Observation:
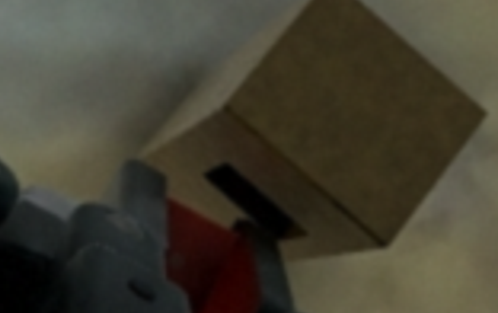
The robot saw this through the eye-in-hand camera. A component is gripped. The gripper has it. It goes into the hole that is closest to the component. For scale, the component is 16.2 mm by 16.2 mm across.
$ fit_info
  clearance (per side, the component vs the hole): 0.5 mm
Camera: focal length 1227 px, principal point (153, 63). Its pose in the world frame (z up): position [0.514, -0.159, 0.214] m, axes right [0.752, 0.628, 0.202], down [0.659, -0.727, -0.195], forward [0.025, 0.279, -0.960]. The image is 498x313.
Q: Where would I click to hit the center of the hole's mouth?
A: (253, 203)

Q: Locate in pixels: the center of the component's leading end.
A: (188, 217)

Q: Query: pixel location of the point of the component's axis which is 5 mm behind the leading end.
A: (173, 247)

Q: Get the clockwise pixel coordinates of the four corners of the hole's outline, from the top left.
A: (200, 174), (226, 161), (311, 235), (278, 242)

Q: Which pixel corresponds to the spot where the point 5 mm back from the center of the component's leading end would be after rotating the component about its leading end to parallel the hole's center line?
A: (167, 243)

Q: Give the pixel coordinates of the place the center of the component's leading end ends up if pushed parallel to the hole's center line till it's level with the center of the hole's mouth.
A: (227, 169)

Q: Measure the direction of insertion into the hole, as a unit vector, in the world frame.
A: [0.00, 1.00, 0.00]

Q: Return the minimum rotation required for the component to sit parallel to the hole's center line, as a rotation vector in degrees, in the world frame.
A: [2, 0, -12]

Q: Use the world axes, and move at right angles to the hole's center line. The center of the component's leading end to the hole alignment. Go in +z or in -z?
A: -z

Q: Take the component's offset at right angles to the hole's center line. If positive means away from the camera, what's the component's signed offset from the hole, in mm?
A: -6.1 mm

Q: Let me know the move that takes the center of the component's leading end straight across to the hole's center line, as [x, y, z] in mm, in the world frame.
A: [7.3, 0.0, -5.1]

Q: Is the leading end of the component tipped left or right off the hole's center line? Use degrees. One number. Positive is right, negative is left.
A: -12

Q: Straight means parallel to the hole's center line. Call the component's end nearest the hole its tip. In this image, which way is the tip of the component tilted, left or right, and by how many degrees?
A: Left, 12 degrees

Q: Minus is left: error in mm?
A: -6.5 mm

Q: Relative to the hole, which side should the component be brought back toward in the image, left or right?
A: Right
